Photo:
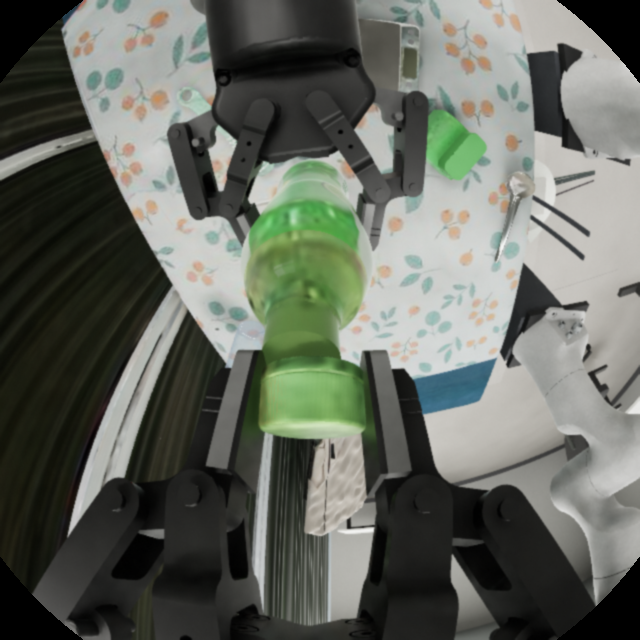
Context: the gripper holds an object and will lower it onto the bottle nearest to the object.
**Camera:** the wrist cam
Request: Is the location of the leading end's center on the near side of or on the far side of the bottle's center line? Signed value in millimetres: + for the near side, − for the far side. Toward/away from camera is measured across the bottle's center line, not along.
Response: -0.2
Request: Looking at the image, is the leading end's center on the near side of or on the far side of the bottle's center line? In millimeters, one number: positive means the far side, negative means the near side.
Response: 0.2
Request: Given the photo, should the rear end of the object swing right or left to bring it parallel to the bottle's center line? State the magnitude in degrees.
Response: 1° left
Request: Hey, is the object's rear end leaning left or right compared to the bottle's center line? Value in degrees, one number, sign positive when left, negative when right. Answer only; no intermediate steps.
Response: -1
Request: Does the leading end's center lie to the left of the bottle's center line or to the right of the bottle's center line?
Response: right
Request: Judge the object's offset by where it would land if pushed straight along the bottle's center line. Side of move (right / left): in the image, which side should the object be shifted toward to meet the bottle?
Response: Left
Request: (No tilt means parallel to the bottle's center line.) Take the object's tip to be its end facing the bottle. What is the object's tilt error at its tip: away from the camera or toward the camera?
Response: The tip is off by 16° toward the camera.
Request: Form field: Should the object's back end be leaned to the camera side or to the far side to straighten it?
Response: The back end should be leaned 16° to the camera side.
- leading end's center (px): (312, 376)
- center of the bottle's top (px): (300, 360)
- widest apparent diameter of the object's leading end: 102 px
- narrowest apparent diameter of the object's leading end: 37 px
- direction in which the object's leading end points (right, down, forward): [0.00, -0.84, 0.54]
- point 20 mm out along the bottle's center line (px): (296, 416)
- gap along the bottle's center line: 6.1 mm
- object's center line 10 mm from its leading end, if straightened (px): (311, 405)
